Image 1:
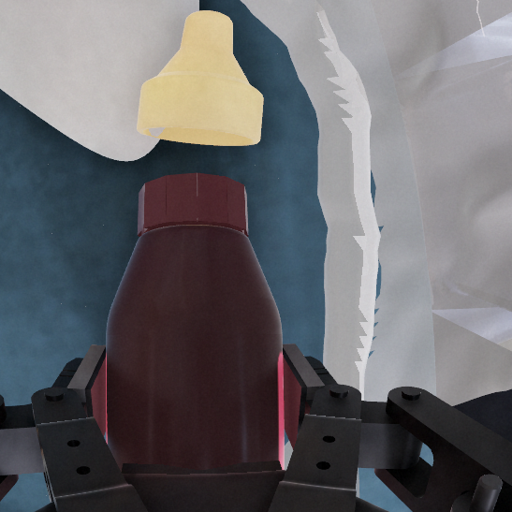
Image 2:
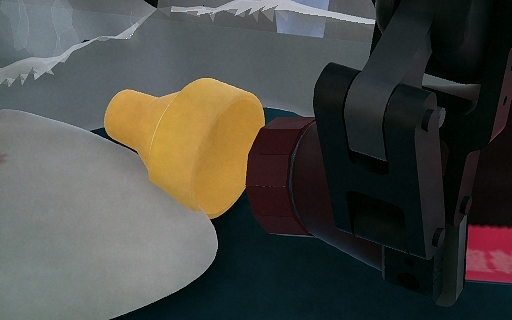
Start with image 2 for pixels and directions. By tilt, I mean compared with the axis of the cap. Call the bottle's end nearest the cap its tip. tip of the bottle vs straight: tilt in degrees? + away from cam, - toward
+13°

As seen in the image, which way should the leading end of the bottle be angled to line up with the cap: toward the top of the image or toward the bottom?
top

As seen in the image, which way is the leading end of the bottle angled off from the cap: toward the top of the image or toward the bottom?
bottom
